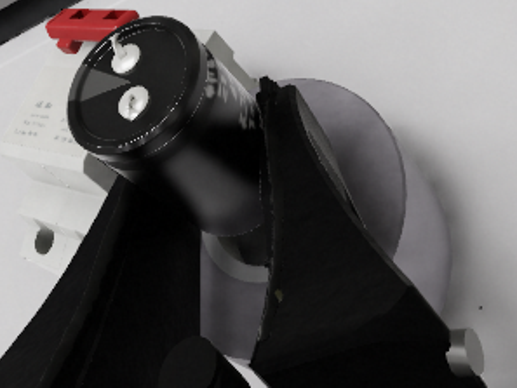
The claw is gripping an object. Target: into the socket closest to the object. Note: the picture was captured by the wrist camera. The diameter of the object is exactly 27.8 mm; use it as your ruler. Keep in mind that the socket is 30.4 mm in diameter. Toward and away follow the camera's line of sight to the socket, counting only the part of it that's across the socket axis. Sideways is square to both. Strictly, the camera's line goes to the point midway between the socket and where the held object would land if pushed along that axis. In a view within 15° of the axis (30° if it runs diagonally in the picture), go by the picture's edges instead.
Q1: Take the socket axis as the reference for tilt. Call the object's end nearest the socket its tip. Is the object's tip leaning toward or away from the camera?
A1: It's leaning away from the camera.

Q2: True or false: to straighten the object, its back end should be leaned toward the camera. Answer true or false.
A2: false

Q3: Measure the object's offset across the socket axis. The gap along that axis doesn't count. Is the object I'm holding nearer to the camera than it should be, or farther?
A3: It's nearer than it should be.

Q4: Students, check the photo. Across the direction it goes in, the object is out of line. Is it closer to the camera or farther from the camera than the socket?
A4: Closer
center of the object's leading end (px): [237, 174]
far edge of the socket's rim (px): [230, 168]
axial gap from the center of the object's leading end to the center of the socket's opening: 18.2 mm
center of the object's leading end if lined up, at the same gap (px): [231, 168]
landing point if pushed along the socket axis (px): [273, 206]
